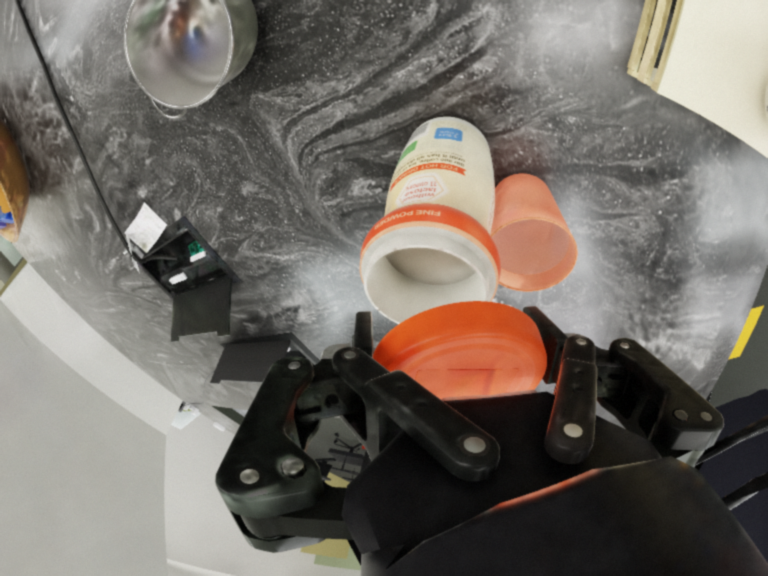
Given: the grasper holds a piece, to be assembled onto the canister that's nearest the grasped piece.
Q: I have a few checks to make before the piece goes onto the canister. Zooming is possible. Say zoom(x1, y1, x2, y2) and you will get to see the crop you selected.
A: zoom(310, 140, 690, 520)
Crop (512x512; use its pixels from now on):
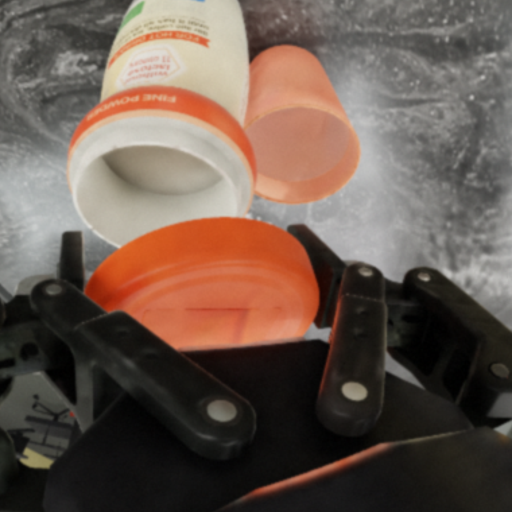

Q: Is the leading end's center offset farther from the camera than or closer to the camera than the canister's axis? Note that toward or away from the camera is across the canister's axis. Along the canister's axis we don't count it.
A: Closer

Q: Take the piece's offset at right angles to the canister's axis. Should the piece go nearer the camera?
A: No

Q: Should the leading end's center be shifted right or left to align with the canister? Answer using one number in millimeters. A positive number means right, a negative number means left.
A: -19.7

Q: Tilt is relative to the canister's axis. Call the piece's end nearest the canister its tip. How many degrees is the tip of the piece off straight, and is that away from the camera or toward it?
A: 5°, away from the camera

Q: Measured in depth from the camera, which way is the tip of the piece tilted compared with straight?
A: Away from the camera

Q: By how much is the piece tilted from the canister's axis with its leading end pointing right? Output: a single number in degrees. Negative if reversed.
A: -14

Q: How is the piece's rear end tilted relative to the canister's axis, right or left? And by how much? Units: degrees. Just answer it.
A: 14° right
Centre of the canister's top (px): (155, 207)
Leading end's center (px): (199, 299)
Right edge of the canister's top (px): (239, 219)
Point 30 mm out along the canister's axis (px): (142, 273)
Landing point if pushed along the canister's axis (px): (207, 211)
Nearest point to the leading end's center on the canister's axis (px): (138, 293)
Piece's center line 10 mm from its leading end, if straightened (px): (195, 326)
